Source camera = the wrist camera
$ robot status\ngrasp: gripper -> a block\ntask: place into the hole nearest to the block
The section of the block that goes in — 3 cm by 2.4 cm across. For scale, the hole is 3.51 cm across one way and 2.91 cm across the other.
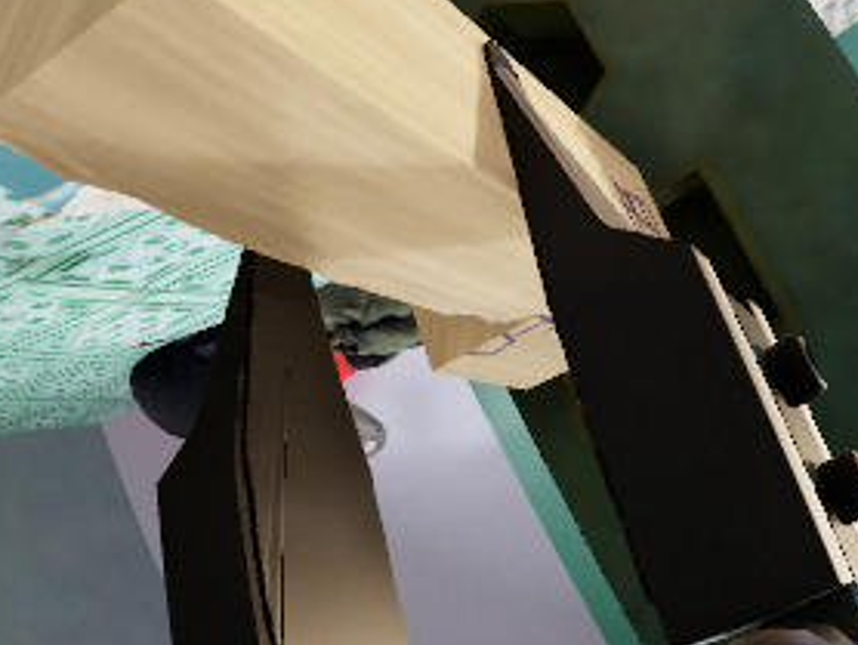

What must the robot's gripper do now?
Tilt the block's tail end 10° right and 12° toward the bottom of the picture, pivoting on its leading end. Move the block 8.5 mm right and 4.0 mm toward the bottom of the picture. Then guide it straight in.
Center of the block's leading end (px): [583, 280]
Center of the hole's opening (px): [644, 302]
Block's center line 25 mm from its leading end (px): [510, 245]
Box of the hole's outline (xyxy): [509, 168, 786, 429]
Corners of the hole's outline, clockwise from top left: [509, 274], [697, 168], [786, 325], [589, 429]
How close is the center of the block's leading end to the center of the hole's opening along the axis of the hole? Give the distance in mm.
Can't tell exactly when looking along the axis: roughly 3 to 18 mm. A look from the side would settle it.
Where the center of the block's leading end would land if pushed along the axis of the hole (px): [591, 279]
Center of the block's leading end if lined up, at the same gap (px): [639, 304]
